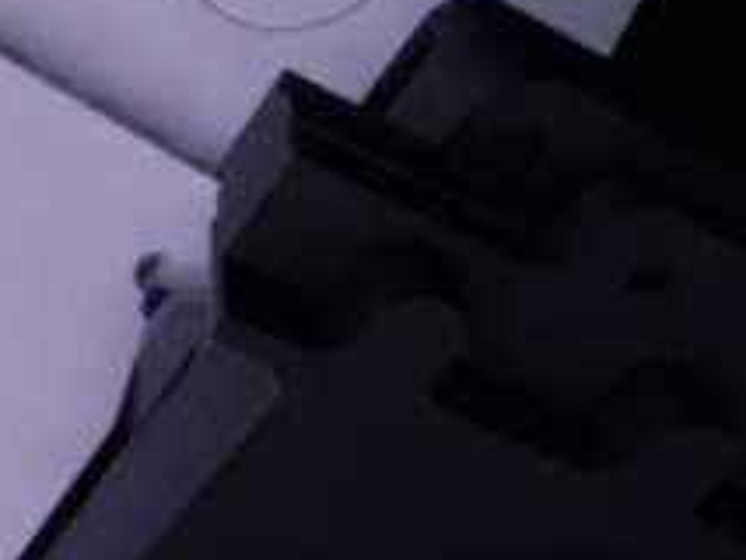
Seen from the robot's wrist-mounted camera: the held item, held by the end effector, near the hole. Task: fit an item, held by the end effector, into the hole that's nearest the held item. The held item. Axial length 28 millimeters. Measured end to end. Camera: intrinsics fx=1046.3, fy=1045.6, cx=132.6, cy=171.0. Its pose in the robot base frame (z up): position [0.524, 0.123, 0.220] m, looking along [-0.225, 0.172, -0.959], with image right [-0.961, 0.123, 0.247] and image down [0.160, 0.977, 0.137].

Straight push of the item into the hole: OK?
No. Tilt the item's rear end 4.4° toward the top of the picture, pivoting on its leading end. Shift the item 5.8 mm toward the top of the picture. Then guide it straight in.

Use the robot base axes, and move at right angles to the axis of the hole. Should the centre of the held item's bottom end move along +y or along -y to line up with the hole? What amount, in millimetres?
5.7 mm -y

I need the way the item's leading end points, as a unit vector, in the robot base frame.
[-0.03, -0.07, -1.00]

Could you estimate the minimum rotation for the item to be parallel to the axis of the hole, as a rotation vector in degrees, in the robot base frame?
[4, -2, 0]
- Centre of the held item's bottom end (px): (159, 305)
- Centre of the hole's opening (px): (156, 274)
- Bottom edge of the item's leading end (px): (159, 323)
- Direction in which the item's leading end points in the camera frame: [-0.23, -0.21, 0.95]
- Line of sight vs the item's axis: 24.6°
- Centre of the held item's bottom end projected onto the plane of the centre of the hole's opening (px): (156, 301)
